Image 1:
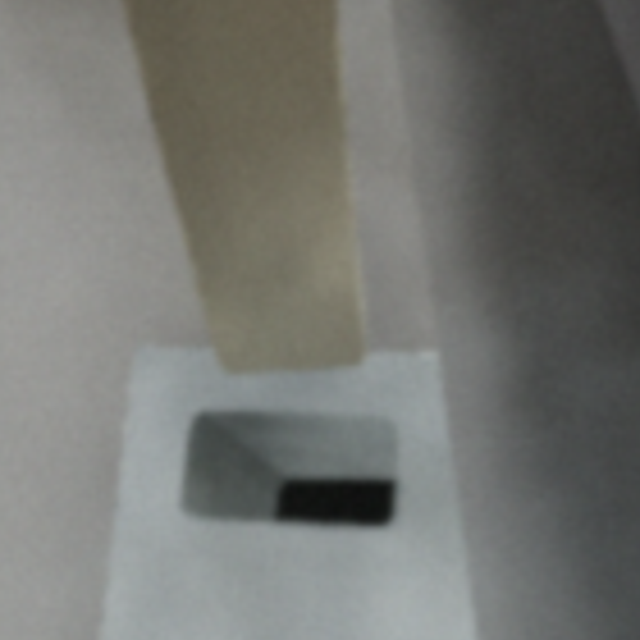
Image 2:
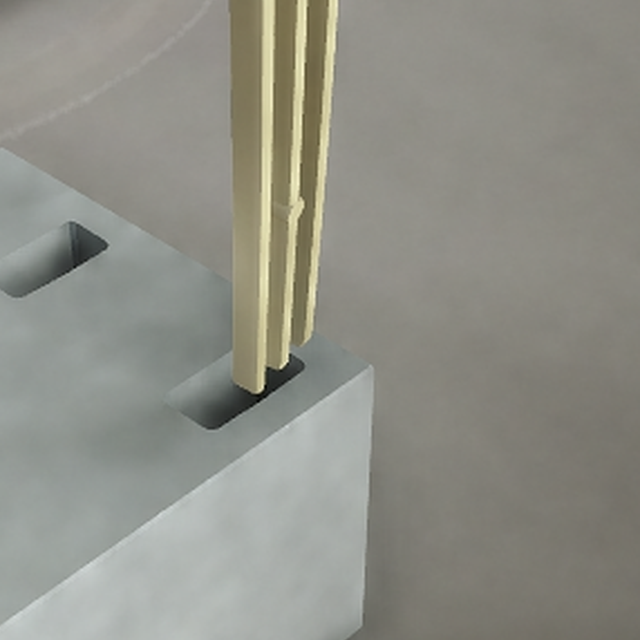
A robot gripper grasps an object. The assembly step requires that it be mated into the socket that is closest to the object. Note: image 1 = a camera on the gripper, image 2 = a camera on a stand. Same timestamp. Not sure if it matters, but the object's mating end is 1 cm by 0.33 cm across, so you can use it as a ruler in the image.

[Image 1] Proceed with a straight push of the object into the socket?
Not yet. Swing the object's back end 9° left and 9° down in the image, pivoting on its leading end. Roll it 8° clockwise, as seen from its back end. Move the object 0.0021 m left and 0.0064 m down in the image. Then slide it straight in.
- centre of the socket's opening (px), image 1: (289, 467)
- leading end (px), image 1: (293, 349)
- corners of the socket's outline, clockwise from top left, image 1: (190, 408), (401, 414), (392, 526), (178, 517)
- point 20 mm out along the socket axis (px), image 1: (214, 407)
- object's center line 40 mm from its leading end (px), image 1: (239, 45)
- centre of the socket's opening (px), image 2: (236, 382)
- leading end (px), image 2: (272, 361)
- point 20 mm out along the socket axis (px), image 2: (231, 223)
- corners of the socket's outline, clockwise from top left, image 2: (158, 398), (258, 333), (312, 366), (211, 434)
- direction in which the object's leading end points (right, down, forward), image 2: [0.05, 0.61, 0.79]
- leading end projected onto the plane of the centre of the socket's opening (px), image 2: (273, 418)
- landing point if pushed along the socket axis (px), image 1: (318, 374)
